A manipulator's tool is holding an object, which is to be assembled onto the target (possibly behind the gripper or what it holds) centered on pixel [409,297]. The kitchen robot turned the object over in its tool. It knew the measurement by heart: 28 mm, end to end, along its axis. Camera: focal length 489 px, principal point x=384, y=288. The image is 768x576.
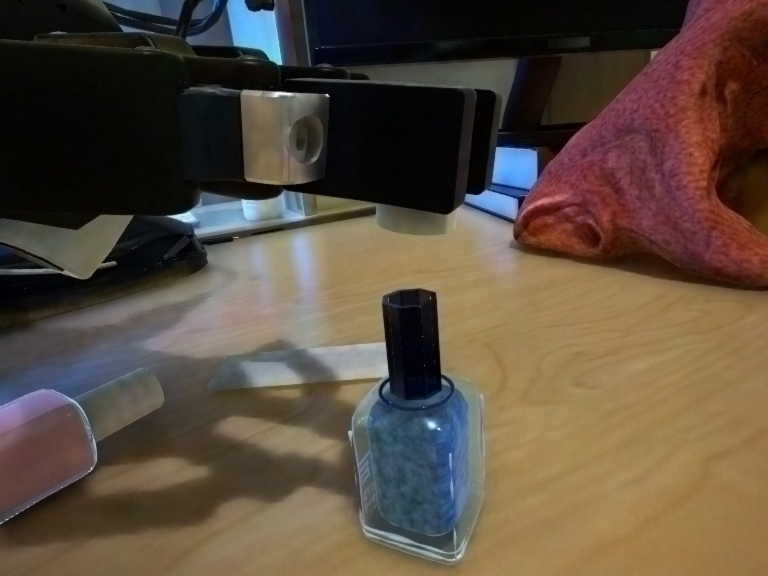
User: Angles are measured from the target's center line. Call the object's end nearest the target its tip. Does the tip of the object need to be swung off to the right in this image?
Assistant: Yes.
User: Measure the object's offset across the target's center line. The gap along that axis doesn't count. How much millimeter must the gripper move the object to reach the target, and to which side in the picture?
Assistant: 3 mm to the left
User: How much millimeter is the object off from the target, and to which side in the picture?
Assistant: 3 mm to the right
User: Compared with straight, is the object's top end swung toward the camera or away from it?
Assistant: The top end is swung toward the camera.
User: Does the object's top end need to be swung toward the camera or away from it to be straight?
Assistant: The top end needs to be swung away from the camera.
